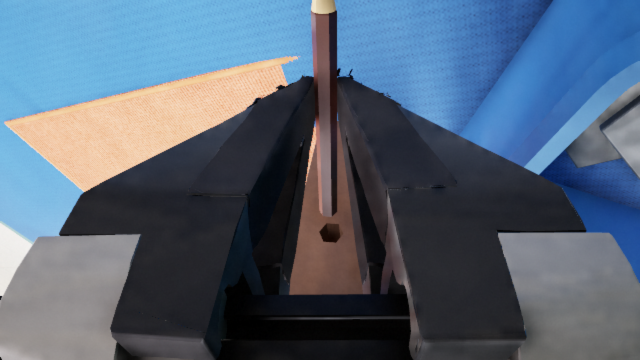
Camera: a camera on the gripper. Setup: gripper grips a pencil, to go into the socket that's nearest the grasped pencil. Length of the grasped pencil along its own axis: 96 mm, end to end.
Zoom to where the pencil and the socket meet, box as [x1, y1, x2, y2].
[270, 150, 410, 290]
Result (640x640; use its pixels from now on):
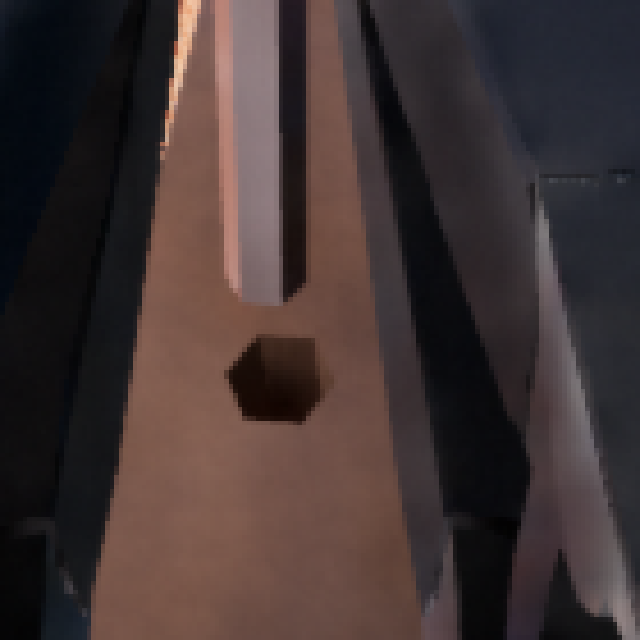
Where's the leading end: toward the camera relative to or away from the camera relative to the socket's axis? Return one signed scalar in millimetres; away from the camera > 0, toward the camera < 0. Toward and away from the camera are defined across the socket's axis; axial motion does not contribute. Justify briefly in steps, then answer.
Leading end at (266, 281), socket at (279, 378)
Gap along the axis ≈ 14.6 mm
Pushed straight in, it lands at (280, 376)
Its miss has a component of 1.5 px away from the camera
Scale that way ≈ 9.19 px/mm
Offset = 1.5 / 9.19 = 0.2 mm
Answer: 0.2
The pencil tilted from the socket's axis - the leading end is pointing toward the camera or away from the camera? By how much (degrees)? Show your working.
Leading end at (266, 281)
20 mm back along its center line: (263, 103)
If it were straight, that would be at (242, 125)
The difference has a component of 19.5 px away from the camera
At about 9.57 px/mm, that's 19.5 / 9.57 = 2.0 mm
Its back end leans asin(2.0 / 20) = 6° that way, so its leading end points toward the camera
Answer: toward, 6°
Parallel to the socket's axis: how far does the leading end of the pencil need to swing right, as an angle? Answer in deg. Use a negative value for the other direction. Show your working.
Leading end at (266, 281)
20 mm back along its center line: (263, 103)
If it were straight, that would be at (242, 125)
The difference has a component of 24.6 px right
At about 12.96 px/mm, that's 24.6 / 12.96 = 1.9 mm
Its back end leans asin(1.9 / 20) = 5° that way, so its leading end points left
Answer: 5
